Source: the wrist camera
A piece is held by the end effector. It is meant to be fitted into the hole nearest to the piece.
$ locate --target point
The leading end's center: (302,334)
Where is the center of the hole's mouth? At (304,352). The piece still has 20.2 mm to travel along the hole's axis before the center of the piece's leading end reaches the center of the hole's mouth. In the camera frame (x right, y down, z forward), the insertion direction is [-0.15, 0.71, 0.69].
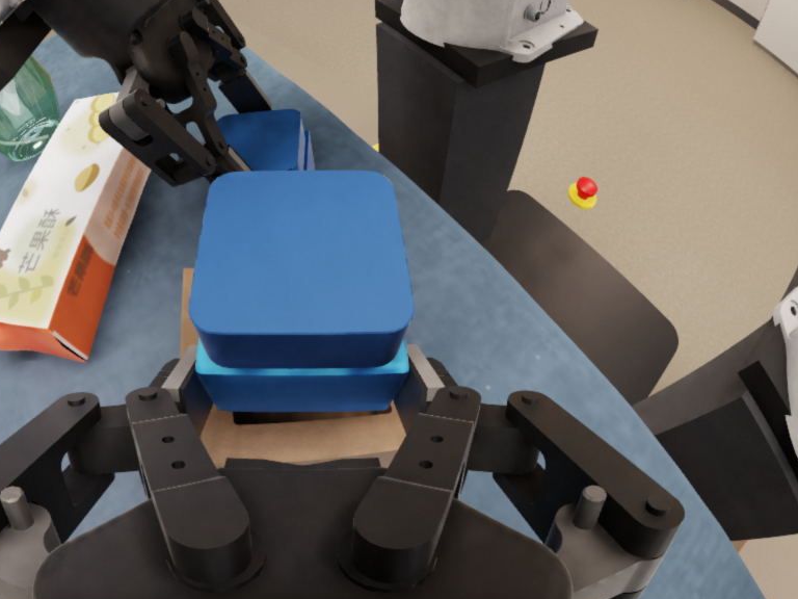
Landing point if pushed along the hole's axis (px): (295,361)
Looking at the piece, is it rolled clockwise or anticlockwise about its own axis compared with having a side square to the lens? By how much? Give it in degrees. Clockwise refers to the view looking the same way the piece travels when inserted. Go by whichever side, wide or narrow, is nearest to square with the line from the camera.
Clockwise, 1°
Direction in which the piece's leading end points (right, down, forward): [0.01, 0.59, 0.81]
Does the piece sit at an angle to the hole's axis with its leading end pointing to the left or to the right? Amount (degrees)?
Right, 7°
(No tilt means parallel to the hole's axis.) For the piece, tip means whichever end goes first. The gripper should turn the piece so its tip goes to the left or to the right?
So the tip goes to the left.
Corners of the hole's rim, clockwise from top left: (226,295), (359,293), (393,412), (233,425)
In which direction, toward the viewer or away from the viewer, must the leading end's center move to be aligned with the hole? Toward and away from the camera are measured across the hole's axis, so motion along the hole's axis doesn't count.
Away
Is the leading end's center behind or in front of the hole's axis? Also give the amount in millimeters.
In front, 6 mm
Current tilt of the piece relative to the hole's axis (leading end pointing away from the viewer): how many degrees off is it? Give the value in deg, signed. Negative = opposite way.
+11
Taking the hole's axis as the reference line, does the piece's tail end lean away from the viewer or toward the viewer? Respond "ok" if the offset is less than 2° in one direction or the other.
Toward
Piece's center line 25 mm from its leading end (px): (301,302)
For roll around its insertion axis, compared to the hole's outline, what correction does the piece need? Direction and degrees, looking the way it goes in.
Counterclockwise 8°
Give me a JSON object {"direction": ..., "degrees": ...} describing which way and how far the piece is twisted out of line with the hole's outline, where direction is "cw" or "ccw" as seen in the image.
{"direction": "cw", "degrees": 8}
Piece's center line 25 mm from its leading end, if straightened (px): (313,293)
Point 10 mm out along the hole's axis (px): (308,339)
